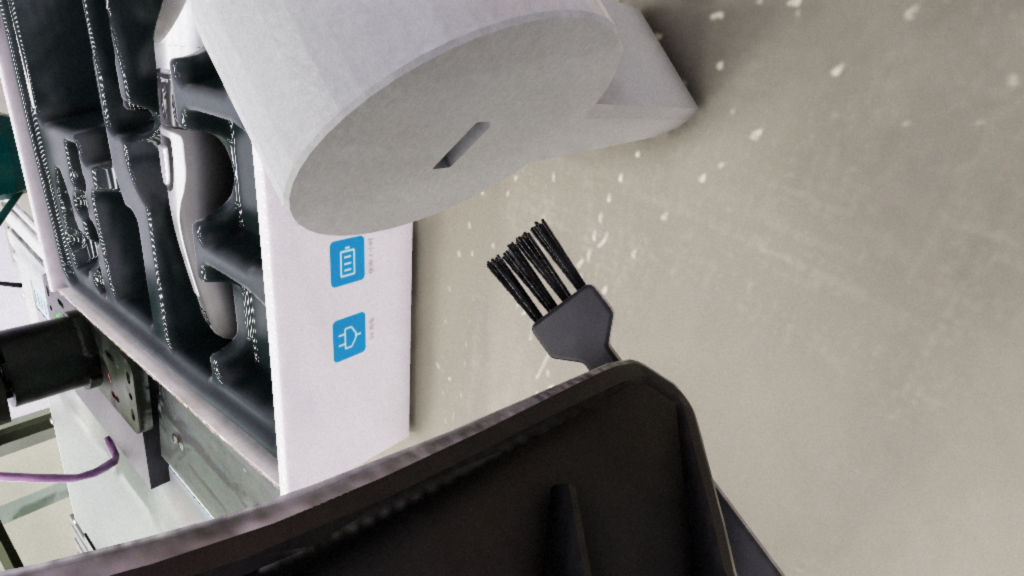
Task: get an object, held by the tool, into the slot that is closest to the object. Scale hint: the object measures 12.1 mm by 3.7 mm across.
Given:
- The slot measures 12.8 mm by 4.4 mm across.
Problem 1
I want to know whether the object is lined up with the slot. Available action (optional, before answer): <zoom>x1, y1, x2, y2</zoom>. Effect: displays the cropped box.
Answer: <zoom>360, 10, 740, 390</zoom>
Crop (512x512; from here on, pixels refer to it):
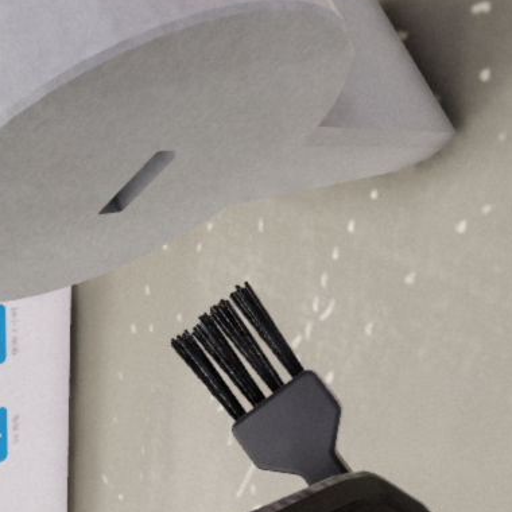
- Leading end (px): (206, 309)
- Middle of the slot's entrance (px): (138, 183)
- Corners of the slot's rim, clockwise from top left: (156, 151), (183, 149), (122, 211), (96, 215)
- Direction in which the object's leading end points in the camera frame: [-0.58, -0.80, 0.12]
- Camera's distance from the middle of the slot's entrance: 9.7 cm
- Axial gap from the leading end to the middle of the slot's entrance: 17 mm
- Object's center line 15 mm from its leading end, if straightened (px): (266, 420)
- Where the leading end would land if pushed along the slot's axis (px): (142, 190)
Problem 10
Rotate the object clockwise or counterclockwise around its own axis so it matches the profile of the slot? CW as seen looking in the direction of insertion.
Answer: Counterclockwise
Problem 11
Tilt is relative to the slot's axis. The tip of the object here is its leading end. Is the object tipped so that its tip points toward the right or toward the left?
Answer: Its tip points toward the left.
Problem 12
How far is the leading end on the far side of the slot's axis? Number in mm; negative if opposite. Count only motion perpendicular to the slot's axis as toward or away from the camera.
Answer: 3
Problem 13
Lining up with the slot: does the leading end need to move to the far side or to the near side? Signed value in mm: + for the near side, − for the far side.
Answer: 3
